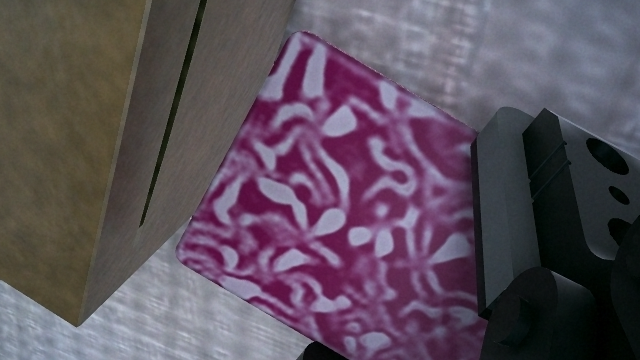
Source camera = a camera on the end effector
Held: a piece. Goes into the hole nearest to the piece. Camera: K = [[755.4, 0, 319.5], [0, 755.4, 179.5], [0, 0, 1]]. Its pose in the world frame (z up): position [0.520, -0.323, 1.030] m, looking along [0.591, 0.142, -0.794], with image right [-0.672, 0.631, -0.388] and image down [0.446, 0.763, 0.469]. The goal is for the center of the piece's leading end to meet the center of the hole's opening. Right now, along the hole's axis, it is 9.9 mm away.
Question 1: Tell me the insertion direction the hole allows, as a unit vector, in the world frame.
[0.43, -0.90, 0.00]
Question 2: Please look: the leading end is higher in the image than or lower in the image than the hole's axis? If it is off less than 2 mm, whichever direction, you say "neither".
lower
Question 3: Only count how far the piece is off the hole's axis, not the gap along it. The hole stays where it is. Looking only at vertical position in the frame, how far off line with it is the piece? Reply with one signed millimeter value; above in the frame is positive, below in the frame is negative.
-4 mm
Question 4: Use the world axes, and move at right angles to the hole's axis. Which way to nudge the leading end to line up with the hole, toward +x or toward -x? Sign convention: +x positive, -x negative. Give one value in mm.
-6
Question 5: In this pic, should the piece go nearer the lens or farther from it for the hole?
Nearer
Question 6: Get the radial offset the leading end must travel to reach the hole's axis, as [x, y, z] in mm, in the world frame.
[-6.5, -3.1, 2.8]
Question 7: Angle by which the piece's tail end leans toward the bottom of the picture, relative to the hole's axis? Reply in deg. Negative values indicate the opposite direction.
1
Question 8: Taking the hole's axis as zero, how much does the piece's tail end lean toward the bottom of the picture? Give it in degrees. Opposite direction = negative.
1
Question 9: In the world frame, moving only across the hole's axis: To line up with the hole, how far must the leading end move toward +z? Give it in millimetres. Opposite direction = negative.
3
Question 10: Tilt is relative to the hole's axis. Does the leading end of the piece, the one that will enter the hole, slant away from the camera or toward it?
toward
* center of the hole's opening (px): [177, 99]
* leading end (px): [225, 154]
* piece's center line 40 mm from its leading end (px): [426, 272]
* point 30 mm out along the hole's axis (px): [337, 190]
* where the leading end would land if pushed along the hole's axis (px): [176, 126]
